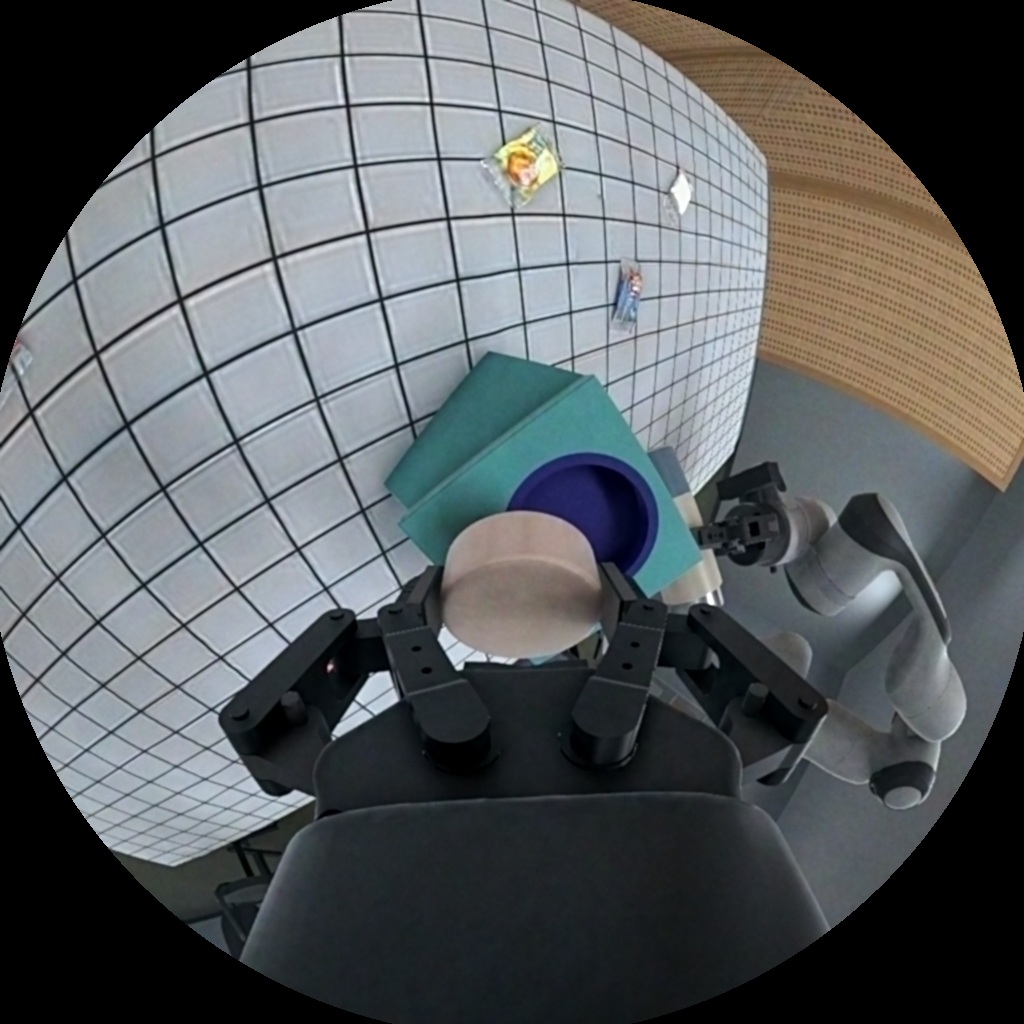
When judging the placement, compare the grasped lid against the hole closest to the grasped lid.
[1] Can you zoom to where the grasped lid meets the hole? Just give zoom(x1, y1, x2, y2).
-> zoom(300, 310, 780, 790)
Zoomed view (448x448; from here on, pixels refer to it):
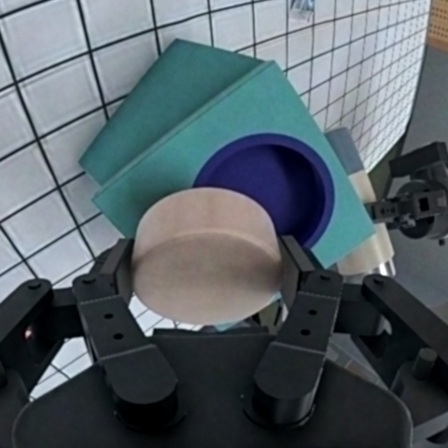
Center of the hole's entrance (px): [264, 207]
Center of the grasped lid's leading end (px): [205, 242]
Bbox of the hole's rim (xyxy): [199, 144, 325, 262]
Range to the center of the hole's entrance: 17.5 cm
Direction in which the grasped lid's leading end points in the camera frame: [-0.01, -0.59, 0.80]
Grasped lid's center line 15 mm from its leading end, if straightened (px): [206, 260]
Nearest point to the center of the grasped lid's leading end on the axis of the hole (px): [273, 226]

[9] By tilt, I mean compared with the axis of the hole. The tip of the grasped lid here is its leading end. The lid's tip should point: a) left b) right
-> a

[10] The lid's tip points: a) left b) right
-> b

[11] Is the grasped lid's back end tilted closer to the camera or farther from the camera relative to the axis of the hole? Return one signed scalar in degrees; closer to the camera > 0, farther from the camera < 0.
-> -15

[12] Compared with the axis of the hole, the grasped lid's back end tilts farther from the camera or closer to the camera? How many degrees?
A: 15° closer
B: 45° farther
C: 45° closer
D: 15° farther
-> D
